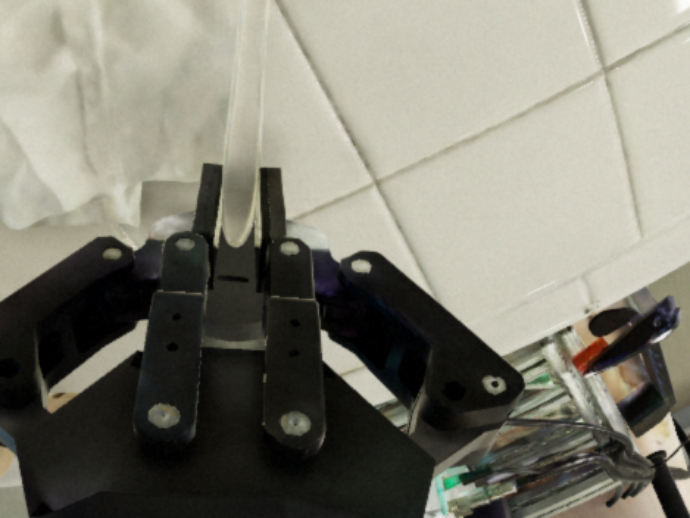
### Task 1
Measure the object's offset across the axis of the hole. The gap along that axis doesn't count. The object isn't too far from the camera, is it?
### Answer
No, it isn't.
